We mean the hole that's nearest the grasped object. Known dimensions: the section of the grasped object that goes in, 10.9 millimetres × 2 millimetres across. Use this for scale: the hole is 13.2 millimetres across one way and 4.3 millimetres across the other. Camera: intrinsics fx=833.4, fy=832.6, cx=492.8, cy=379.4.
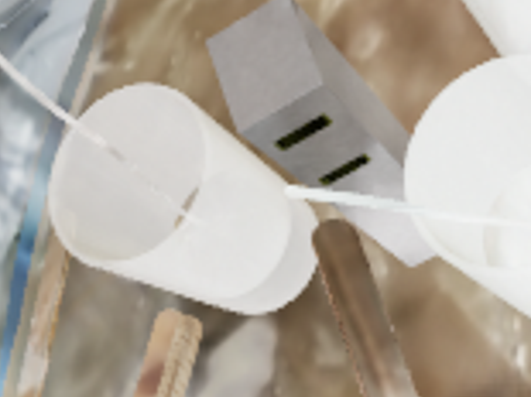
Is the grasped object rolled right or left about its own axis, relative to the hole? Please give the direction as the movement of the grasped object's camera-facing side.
right
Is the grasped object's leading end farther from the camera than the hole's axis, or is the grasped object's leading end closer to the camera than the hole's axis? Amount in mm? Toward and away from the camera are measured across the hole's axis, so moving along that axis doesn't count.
farther, 2.2 mm
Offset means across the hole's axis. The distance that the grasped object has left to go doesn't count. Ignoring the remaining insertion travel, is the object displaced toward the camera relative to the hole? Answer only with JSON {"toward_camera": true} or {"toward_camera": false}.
{"toward_camera": false}
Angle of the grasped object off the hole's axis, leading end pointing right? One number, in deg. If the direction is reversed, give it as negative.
1
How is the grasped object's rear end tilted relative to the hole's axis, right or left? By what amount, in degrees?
left, 1°
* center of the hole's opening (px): x=303, y=132
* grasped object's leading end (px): x=328, y=220
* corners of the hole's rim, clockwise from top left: x=275, y=142, x=322, y=115, x=330, y=123, x=284, y=149
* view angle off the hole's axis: 54°
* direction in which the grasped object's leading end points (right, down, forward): [-0.35, -0.89, 0.29]
